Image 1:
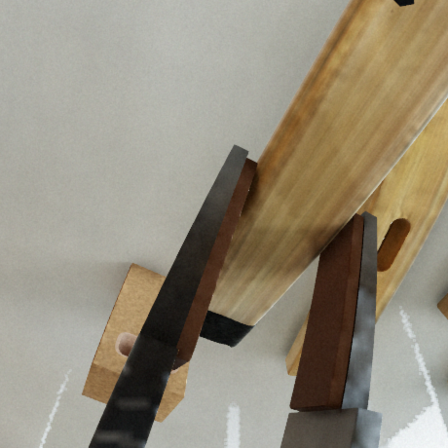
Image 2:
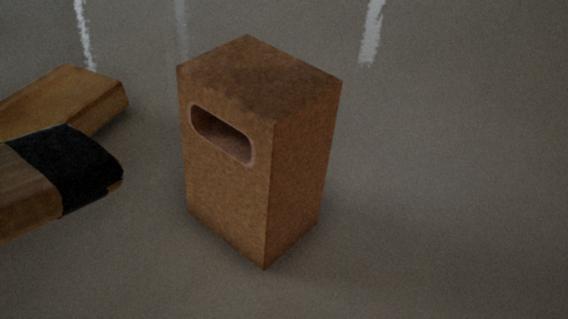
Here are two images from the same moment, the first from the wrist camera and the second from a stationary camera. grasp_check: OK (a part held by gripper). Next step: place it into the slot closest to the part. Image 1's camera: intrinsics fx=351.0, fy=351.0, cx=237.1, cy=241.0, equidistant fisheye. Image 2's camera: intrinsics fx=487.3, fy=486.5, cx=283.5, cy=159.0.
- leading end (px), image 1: (206, 327)
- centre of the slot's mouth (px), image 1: (148, 352)
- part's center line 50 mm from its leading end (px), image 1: (266, 245)
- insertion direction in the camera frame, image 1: [-0.46, 0.72, 0.51]
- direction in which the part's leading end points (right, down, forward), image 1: [-0.39, 0.63, 0.67]
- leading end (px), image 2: (94, 153)
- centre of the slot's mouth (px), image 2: (219, 134)
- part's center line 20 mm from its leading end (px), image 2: (26, 180)
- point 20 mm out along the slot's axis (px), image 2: (170, 163)
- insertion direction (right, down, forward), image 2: [0.65, -0.47, 0.60]
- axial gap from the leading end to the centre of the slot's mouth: 35.5 mm
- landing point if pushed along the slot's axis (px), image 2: (190, 103)
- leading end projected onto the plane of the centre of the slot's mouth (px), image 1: (174, 371)

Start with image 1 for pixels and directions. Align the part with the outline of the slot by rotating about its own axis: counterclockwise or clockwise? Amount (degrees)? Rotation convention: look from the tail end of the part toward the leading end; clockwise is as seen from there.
counterclockwise, 3.2 degrees

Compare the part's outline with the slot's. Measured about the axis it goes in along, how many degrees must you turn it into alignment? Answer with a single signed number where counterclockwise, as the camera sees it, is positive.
+3.2 degrees

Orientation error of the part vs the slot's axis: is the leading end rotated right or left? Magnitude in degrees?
right, 0.6 degrees

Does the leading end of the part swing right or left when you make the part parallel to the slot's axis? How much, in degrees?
left, 0.6 degrees

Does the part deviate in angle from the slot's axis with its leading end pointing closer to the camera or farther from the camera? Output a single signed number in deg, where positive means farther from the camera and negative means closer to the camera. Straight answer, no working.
11.5

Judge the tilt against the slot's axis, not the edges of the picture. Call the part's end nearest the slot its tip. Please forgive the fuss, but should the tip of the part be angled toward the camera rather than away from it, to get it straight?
Yes
